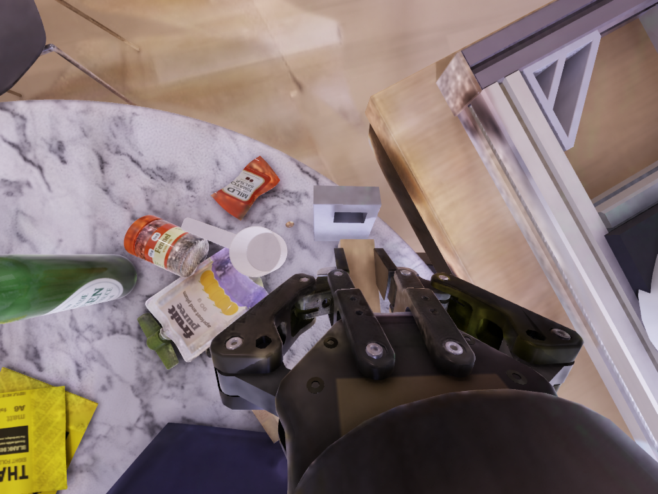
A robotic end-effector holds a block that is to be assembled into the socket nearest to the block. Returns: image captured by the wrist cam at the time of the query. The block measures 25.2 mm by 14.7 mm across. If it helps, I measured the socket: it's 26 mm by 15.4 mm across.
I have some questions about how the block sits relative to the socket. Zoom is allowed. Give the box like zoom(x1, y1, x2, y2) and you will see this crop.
zoom(300, 170, 430, 300)
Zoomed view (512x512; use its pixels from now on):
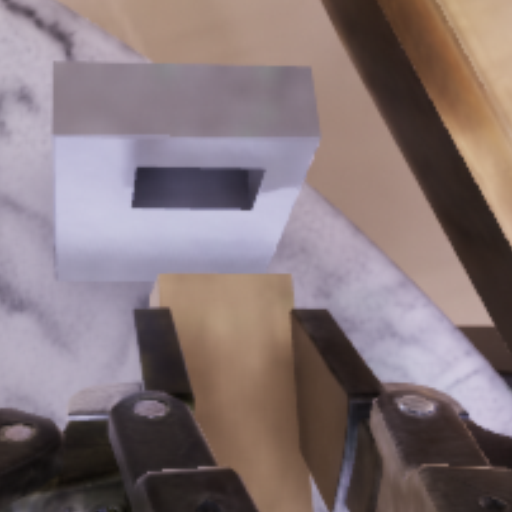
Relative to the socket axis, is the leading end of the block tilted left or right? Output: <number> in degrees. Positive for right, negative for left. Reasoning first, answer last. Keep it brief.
Leading end at (218, 285)
30 mm back along its center line: (228, 440)
If it were straight, that would be at (229, 434)
The difference has a component of 1.3 px left
At about 5.59 px/mm, that's 1.3 / 5.59 = 0.2 mm
Its rear end leans asin(0.2 / 30) = 0° that way
Answer: 0
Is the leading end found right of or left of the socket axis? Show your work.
Leading end at (218, 285), socket at (196, 189)
Gap along the axis ≈ 23.4 mm
Pushed straight in, it lands at (210, 183)
Its miss has a component of 14.7 px right
Scale that way ≈ 4.91 px/mm
Offset = 14.7 / 4.91 = 3.0 mm
Answer: Right
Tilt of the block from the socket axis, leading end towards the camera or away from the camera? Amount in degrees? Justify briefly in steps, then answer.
Leading end at (218, 285)
30 mm back along its center line: (228, 440)
If it were straight, that would be at (229, 434)
The difference has a component of 7.9 px away from the camera
At about 1.72 px/mm, that's 7.9 / 1.72 = 4.6 mm
Its rear end leans asin(4.6 / 30) = 9° that way, so its leading end points towards the camera
Answer: 9° towards
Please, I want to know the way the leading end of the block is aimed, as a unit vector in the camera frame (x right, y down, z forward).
[-0.03, -0.95, 0.30]
